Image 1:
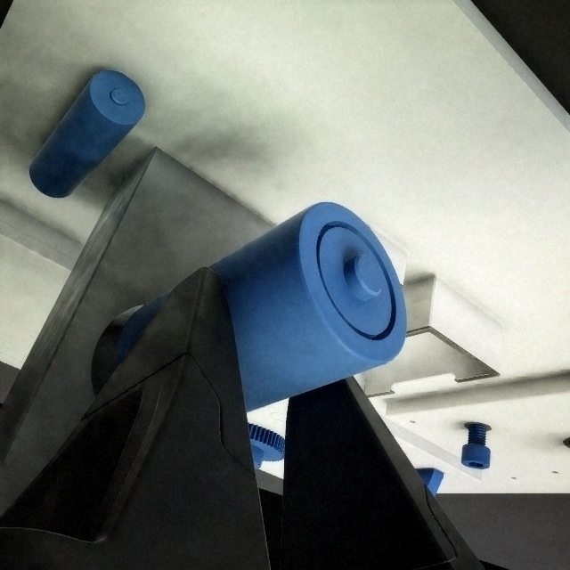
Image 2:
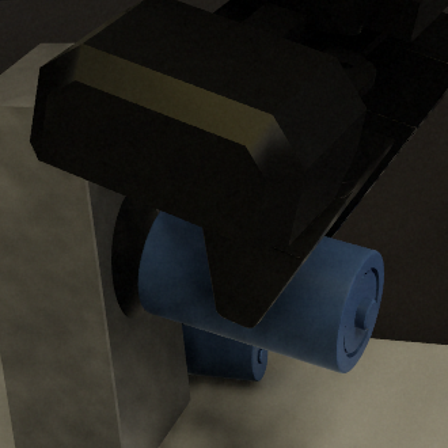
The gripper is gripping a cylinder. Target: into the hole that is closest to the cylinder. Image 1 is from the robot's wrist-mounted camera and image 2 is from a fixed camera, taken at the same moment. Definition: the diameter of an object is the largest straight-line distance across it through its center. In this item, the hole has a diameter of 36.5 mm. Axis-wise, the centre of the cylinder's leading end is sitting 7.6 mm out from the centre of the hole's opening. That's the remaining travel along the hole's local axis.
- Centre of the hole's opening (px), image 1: (161, 372)
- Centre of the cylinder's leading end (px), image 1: (173, 365)
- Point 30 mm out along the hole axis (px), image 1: (221, 349)
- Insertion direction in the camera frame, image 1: [-0.60, 0.28, 0.75]
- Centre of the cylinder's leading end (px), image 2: (163, 254)
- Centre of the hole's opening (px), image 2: (137, 252)
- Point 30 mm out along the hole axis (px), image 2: (240, 258)
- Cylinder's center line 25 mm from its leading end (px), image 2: (246, 278)
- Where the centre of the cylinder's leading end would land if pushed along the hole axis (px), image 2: (137, 252)
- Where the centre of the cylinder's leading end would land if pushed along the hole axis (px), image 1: (160, 371)
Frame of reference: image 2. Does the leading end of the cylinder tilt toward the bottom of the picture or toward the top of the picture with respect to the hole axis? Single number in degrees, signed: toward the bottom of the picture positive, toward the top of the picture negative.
-12
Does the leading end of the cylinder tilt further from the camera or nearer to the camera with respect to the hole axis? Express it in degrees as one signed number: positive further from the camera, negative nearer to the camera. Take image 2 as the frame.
2
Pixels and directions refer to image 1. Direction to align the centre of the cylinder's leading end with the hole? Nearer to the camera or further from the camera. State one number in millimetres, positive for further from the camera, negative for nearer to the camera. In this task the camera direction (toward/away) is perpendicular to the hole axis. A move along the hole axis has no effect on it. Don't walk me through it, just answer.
0.2
